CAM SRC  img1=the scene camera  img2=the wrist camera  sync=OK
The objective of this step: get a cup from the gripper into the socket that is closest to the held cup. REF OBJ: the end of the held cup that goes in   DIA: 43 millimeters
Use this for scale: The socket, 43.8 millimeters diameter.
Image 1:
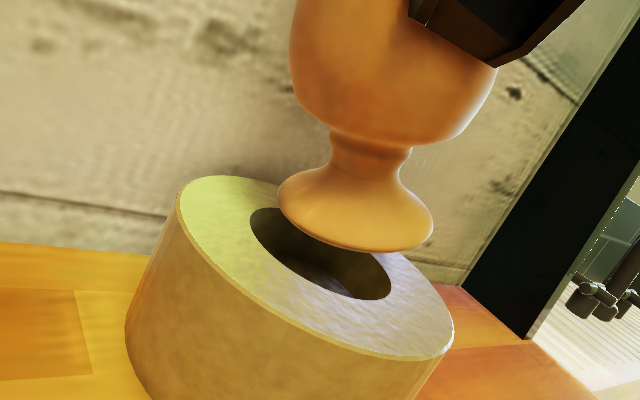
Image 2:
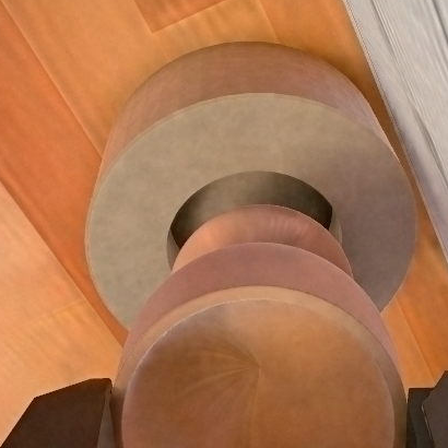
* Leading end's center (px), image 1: [353, 213]
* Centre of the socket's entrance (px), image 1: [322, 249]
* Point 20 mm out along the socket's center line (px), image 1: [355, 188]
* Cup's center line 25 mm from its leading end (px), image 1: [374, 126]
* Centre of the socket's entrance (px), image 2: [255, 247]
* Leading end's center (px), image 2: [261, 291]
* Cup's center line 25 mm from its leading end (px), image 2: [260, 337]
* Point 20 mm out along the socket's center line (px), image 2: [261, 299]
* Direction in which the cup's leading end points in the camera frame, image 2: [-0.01, -0.15, 0.99]
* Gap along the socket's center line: 13.1 mm
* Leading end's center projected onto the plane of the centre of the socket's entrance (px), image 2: [257, 258]
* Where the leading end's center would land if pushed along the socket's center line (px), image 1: [331, 252]

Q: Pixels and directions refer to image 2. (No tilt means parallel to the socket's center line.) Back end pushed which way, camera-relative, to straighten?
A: Away from the camera.

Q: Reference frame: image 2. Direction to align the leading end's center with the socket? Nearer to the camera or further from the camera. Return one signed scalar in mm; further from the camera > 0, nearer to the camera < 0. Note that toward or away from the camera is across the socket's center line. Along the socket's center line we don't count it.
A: -3.3

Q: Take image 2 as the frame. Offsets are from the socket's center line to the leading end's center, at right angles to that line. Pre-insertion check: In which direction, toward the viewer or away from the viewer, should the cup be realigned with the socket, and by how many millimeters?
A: Toward the viewer, 3.3 mm

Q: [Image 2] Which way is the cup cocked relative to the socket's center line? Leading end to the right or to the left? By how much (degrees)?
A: Right, 3 deg

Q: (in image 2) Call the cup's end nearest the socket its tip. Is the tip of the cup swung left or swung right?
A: It's swung right.
